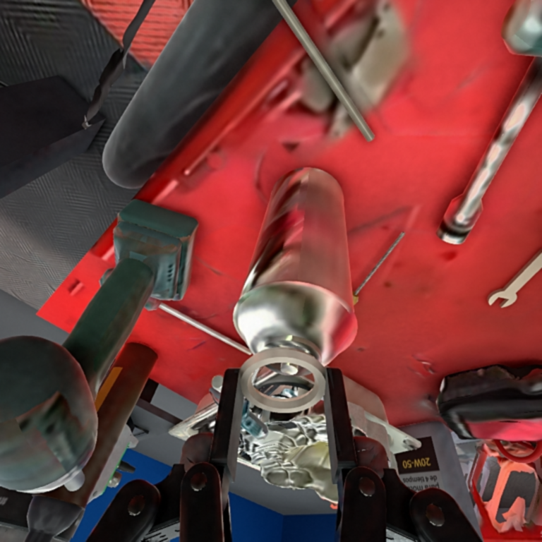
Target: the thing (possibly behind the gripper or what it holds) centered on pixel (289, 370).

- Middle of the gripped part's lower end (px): [283, 376]
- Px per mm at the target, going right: 2.1
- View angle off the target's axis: 59.0°
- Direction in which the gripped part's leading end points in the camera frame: [0.05, -0.52, 0.85]
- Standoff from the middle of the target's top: 3.6 mm
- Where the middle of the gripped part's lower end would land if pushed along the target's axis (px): [283, 369]
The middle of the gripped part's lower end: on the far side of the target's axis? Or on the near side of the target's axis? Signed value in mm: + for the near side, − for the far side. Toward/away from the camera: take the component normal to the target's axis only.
-0.5
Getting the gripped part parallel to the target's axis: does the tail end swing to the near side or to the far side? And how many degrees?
9.3° to the far side
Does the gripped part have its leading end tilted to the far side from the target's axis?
Yes
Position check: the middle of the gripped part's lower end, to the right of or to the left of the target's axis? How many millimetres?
2.4 mm left
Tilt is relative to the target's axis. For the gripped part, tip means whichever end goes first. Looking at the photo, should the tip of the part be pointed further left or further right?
It should be pointed further right.
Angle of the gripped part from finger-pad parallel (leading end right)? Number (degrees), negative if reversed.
0.1
